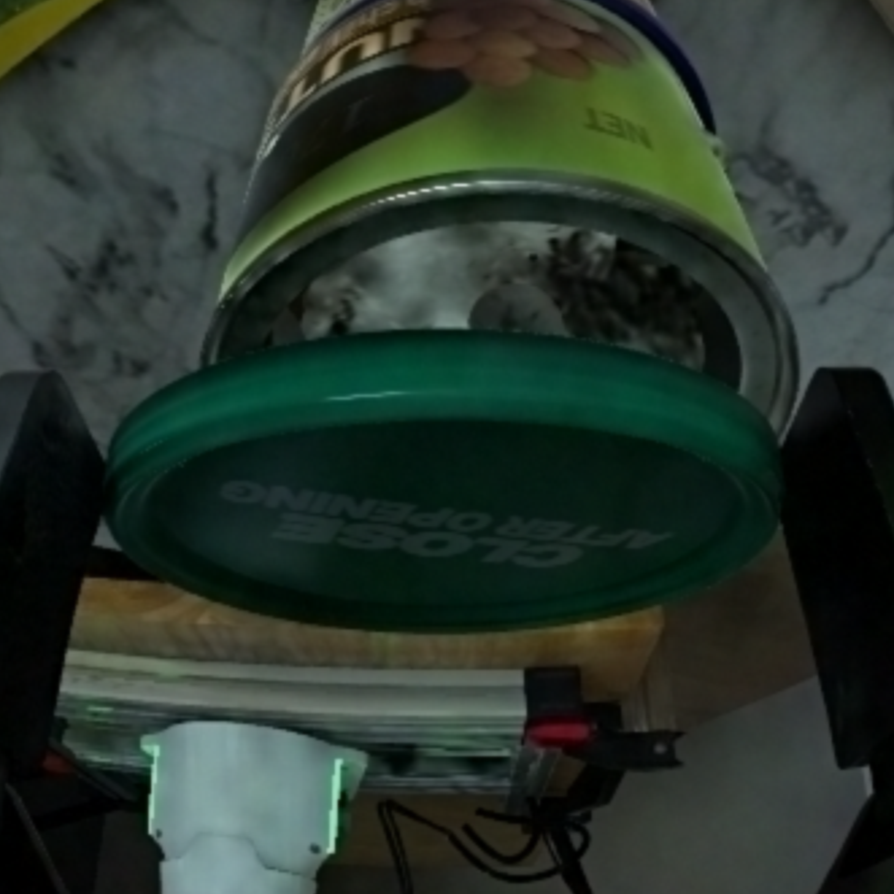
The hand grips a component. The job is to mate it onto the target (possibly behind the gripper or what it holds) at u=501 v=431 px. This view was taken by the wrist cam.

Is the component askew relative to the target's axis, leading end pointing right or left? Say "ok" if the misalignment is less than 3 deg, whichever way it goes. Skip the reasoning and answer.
ok
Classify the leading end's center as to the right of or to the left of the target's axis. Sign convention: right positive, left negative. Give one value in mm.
-8
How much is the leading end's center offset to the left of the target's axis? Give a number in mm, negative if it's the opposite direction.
+8
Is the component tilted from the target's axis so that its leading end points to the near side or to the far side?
near side
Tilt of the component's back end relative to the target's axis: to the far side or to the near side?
far side
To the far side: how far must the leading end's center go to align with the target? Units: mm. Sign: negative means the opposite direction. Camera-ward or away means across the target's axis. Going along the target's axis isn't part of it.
0
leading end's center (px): [444, 507]
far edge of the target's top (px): [496, 573]
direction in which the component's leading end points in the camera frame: [0.00, -0.87, 0.49]
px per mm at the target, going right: 7.2
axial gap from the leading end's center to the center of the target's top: 12 mm
